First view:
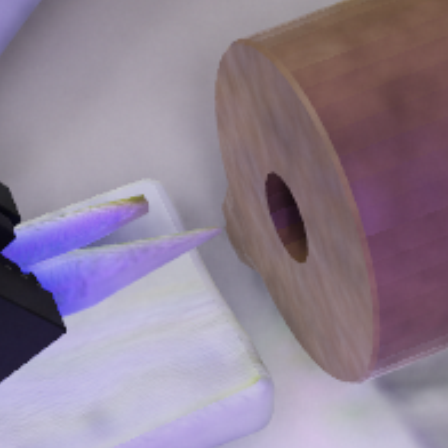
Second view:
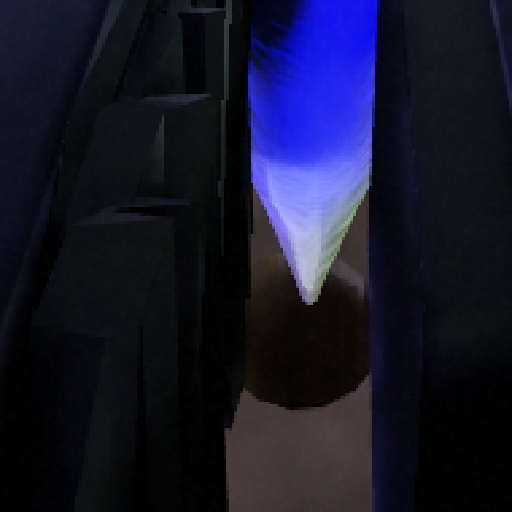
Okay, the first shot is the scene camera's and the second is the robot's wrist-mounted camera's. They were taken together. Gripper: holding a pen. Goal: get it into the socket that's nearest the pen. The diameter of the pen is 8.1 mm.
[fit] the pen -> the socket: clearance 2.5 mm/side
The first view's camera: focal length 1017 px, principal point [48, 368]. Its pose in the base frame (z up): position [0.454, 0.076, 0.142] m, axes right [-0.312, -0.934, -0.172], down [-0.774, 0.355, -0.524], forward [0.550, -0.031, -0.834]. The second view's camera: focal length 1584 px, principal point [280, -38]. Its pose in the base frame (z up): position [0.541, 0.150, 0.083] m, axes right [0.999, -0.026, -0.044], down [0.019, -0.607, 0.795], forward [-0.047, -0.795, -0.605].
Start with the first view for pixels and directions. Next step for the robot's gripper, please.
Shift the pen 1.8 mm toward the bottom of the picture. Then guide it straight in.
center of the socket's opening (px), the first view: [286, 218]
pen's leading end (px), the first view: [220, 229]
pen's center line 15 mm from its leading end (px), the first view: [117, 266]
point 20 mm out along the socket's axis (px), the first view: [151, 269]
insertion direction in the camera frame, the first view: [0.93, -0.36, 0.03]
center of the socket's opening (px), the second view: [299, 327]
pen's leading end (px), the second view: [309, 295]
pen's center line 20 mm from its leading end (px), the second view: [311, 157]
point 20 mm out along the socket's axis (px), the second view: [295, 203]
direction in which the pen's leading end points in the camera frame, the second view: [0.01, 0.60, 0.80]
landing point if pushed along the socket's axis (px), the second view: [311, 348]
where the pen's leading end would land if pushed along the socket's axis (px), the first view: [283, 205]

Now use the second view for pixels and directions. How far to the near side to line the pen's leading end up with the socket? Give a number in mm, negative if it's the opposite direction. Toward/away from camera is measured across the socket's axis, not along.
-1.8

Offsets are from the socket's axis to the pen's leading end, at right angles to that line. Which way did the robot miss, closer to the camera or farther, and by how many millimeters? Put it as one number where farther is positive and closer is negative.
-1.8 mm
